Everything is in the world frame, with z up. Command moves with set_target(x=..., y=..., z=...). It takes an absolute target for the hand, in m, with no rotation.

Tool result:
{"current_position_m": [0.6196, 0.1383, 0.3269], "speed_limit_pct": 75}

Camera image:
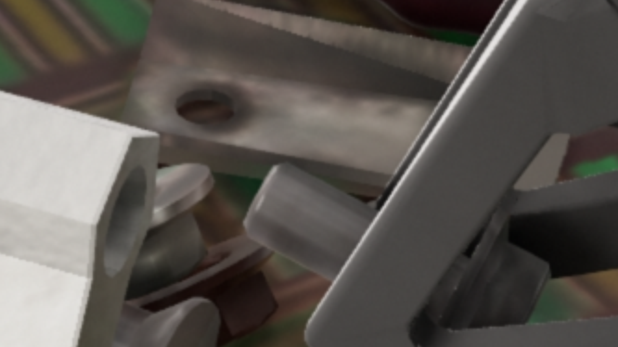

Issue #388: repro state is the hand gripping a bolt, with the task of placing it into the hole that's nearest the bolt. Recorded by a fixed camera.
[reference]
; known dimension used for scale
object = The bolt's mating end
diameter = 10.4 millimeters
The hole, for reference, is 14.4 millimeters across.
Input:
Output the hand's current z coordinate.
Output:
0.3269
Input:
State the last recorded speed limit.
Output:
75%
